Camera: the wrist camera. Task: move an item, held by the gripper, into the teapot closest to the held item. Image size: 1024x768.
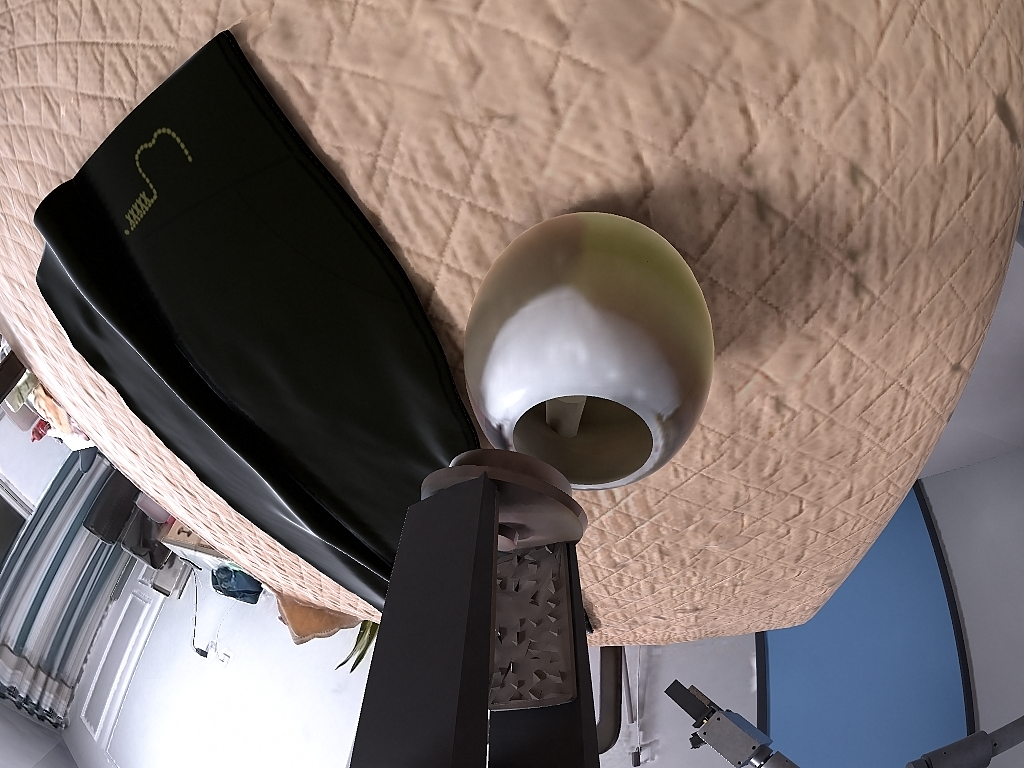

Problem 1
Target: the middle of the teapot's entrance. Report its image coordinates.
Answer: x=582, y=445
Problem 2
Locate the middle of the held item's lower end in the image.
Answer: x=509, y=485
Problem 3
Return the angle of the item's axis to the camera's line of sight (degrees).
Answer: 61°
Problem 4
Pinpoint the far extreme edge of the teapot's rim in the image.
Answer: x=572, y=484
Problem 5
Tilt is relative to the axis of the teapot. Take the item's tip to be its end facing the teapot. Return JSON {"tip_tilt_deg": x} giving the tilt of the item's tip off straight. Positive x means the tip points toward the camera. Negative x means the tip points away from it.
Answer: {"tip_tilt_deg": 3}
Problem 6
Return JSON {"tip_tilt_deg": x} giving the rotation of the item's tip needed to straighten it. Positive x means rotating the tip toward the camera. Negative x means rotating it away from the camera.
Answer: {"tip_tilt_deg": -3}
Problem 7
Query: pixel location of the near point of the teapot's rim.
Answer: x=593, y=395
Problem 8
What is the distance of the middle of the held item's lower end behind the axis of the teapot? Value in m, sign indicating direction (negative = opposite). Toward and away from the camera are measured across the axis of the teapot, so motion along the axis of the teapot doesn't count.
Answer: +0.0082
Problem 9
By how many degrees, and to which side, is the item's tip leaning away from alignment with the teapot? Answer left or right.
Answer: 2 degrees, right
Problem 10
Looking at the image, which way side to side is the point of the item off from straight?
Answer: Right
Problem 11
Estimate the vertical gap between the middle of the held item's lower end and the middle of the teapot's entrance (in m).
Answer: 0.0115 m
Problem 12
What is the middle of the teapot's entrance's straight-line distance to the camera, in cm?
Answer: 12.5 cm
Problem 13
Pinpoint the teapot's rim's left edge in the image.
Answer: x=512, y=435
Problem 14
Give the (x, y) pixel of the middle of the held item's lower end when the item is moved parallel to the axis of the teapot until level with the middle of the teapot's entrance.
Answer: x=516, y=453
